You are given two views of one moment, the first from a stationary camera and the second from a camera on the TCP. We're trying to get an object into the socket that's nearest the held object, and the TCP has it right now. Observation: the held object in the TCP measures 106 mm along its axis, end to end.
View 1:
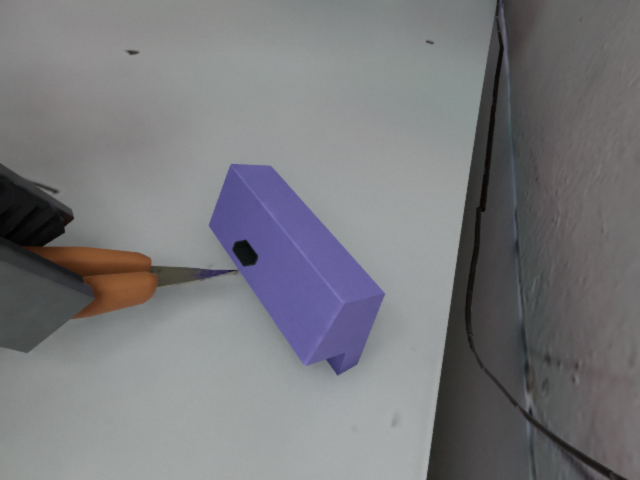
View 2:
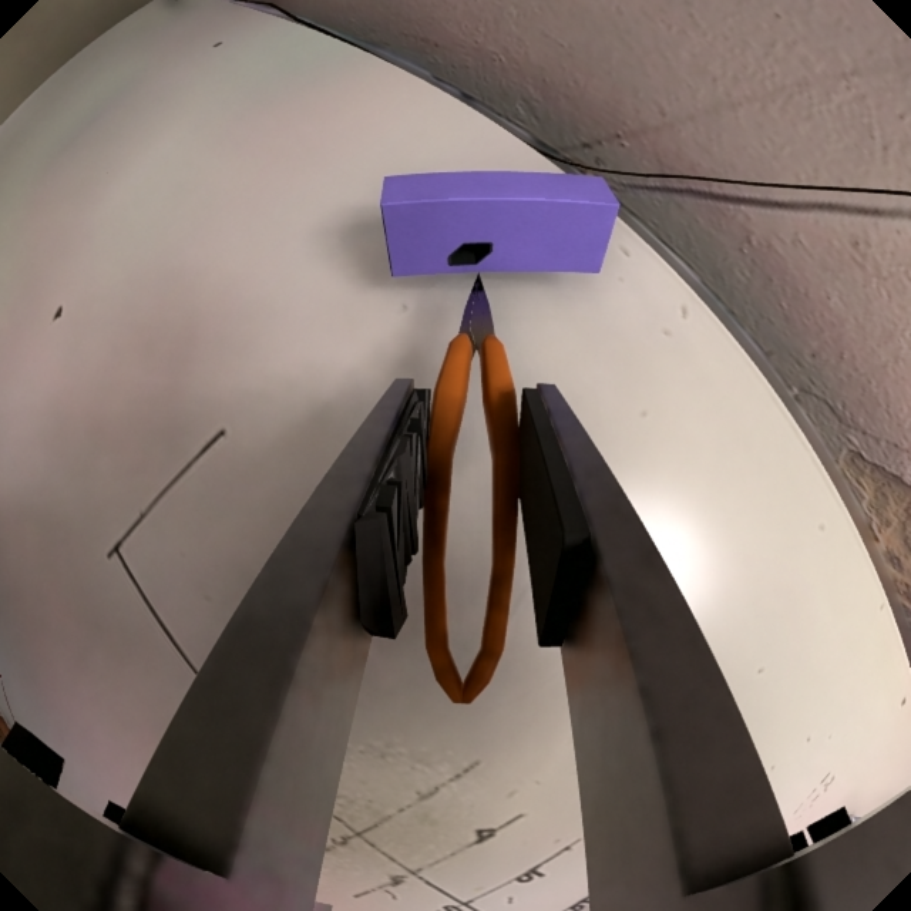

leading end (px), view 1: x=237, y=272
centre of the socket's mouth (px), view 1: x=244, y=253
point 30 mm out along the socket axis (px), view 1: x=150, y=263
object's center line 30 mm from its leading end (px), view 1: x=139, y=277
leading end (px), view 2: x=478, y=273
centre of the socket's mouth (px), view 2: x=470, y=254
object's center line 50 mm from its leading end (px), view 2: x=474, y=426
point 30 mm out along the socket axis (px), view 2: x=480, y=332
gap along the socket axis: 1.7 mm
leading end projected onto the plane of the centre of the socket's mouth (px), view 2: x=477, y=269
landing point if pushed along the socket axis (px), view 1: x=242, y=271

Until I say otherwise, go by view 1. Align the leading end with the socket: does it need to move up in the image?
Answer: yes

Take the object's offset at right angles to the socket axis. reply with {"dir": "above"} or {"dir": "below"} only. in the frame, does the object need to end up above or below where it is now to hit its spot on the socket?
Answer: {"dir": "above"}

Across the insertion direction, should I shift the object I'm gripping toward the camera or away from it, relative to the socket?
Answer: I should shift it toward the camera.

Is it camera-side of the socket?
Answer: No.

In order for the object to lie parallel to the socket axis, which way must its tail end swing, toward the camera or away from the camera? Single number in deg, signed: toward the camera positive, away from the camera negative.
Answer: 4

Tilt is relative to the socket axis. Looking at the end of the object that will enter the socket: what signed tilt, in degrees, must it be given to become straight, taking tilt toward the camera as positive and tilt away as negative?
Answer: -4°

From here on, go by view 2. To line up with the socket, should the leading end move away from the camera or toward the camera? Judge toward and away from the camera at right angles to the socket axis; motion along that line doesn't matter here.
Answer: toward
